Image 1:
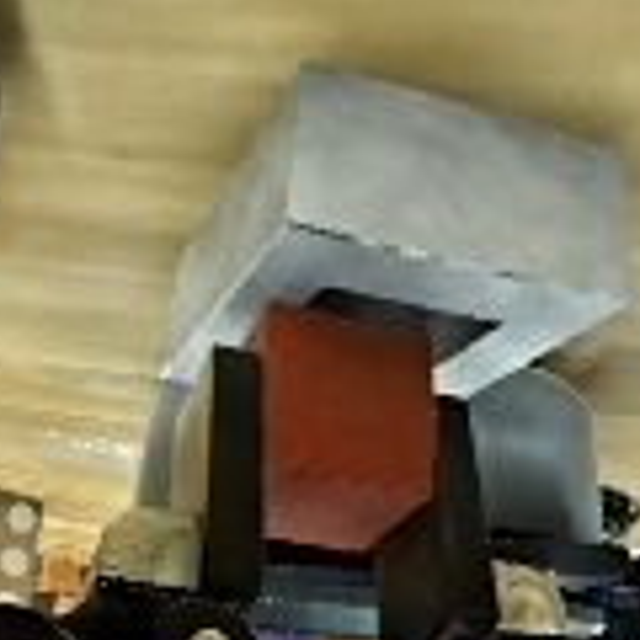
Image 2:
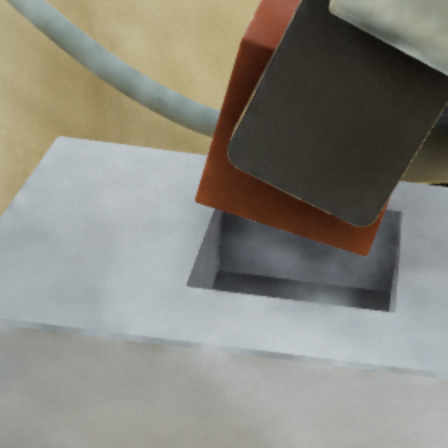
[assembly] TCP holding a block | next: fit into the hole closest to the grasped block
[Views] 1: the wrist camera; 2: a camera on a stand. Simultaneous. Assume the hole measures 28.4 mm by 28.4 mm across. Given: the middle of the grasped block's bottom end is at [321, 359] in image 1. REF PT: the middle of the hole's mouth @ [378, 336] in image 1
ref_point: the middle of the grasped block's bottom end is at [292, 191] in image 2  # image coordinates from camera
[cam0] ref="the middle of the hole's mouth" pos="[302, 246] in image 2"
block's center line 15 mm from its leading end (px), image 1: [318, 447]

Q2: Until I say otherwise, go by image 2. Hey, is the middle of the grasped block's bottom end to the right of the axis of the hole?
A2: no

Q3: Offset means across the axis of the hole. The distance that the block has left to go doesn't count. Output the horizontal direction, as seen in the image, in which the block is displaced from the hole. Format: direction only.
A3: left
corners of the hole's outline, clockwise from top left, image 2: [222, 188], [402, 211], [395, 312], [185, 286]

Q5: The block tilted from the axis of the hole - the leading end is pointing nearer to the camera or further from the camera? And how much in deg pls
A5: 1 degree nearer

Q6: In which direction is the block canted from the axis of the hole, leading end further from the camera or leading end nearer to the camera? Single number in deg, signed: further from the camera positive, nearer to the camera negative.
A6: -1
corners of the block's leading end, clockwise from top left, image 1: [270, 296], [434, 336], [364, 410], [217, 378]

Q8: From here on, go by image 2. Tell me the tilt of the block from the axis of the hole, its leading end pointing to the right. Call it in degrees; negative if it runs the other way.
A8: -12

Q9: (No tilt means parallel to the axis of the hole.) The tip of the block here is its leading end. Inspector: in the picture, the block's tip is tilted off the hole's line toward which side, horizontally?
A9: Left
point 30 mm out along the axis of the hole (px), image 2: [321, 53]
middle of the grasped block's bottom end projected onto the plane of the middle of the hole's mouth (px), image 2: [290, 217]

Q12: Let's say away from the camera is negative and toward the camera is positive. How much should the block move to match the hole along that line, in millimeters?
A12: +8.1 mm

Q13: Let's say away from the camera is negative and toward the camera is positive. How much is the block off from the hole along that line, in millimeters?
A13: -8.1 mm
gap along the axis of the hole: 4.4 mm
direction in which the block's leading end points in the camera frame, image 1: [0.05, -0.71, 0.70]
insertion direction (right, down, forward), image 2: [-0.14, 0.86, 0.50]
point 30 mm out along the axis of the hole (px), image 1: [365, 528]
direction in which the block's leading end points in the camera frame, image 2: [-0.34, 0.83, 0.45]
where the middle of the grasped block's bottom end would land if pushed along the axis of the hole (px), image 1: [323, 332]

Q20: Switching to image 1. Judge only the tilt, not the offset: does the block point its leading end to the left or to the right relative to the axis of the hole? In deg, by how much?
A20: 3 degrees left

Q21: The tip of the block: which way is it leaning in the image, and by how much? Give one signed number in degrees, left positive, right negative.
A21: 3°
